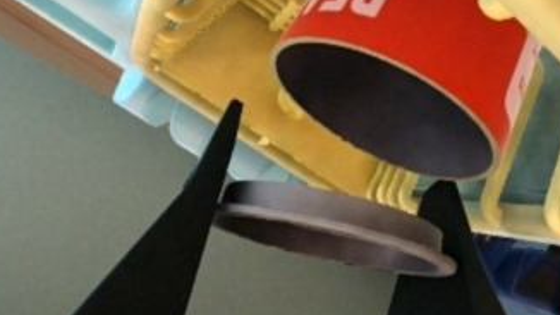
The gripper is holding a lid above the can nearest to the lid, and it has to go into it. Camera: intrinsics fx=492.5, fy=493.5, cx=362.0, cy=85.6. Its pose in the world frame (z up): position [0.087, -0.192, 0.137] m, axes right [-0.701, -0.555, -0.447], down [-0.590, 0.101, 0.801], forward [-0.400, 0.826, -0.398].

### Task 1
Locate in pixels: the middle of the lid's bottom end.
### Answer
(333, 215)

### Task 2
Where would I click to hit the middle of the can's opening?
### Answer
(379, 116)

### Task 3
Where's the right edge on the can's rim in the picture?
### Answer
(485, 172)

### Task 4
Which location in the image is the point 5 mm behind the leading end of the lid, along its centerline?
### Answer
(329, 234)

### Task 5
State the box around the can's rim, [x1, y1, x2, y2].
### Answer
[277, 40, 493, 178]

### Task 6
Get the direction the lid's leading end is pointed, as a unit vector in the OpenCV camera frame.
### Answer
[0.20, -0.88, 0.42]

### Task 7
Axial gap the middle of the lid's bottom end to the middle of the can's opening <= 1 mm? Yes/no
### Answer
No

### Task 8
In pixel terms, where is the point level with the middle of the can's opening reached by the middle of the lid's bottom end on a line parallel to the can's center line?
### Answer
(372, 139)

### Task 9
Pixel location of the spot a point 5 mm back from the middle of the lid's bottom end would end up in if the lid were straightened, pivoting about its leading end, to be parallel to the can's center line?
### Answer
(324, 232)

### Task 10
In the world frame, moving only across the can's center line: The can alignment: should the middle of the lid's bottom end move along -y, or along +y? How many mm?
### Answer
15.1 mm -y

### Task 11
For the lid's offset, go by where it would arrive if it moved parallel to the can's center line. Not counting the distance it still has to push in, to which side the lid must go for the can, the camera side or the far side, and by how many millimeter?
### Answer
To the camera side, 18.2 mm.

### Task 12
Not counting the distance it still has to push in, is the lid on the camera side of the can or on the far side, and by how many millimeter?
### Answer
On the far side, 18.2 mm.

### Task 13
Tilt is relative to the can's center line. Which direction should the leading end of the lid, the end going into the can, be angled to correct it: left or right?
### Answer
right

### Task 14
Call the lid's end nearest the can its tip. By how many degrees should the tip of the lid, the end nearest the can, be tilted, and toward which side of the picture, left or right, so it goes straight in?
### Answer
15° to the right

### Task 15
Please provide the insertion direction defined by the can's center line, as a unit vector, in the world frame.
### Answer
[0.00, 0.00, -1.00]

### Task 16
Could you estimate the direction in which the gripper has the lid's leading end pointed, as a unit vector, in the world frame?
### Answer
[0.21, 0.15, -0.97]

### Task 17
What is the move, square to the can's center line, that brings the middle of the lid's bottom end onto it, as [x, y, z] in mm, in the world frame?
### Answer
[10.2, -15.1, 0.0]
